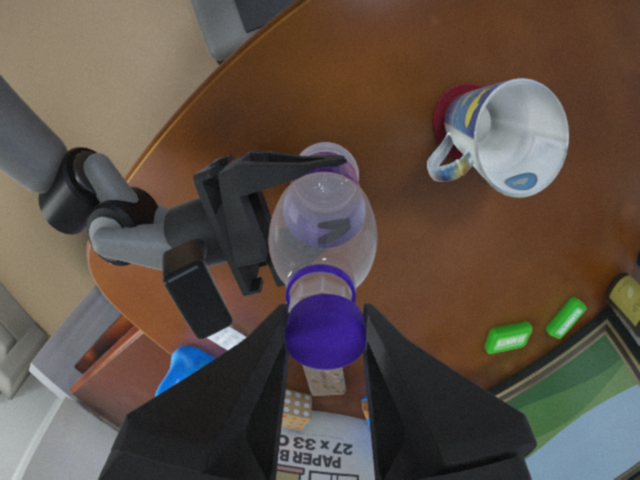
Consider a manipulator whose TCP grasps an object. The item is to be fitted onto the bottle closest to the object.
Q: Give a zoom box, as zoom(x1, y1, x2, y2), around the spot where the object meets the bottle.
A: zoom(250, 250, 390, 390)
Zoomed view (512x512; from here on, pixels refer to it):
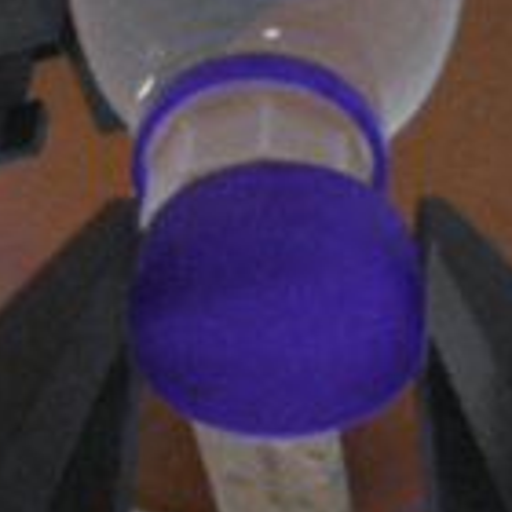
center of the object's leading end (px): (276, 272)
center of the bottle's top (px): (256, 236)
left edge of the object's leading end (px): (136, 267)
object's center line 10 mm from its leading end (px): (277, 338)
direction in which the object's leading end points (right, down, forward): [0.01, -0.43, 0.90]
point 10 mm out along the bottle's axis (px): (253, 303)
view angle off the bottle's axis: 42°
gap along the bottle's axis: 2.6 mm
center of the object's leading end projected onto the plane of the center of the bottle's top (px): (277, 255)
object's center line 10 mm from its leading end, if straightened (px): (275, 341)

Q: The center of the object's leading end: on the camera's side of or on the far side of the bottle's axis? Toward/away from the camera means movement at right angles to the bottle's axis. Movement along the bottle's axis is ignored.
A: far side

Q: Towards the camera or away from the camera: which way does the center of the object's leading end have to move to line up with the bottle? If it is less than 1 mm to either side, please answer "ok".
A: towards

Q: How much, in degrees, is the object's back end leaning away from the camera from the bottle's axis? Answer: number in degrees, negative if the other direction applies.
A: -2

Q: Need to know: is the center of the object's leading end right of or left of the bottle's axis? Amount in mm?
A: right, 2.3 mm

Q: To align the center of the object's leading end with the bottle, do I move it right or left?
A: left
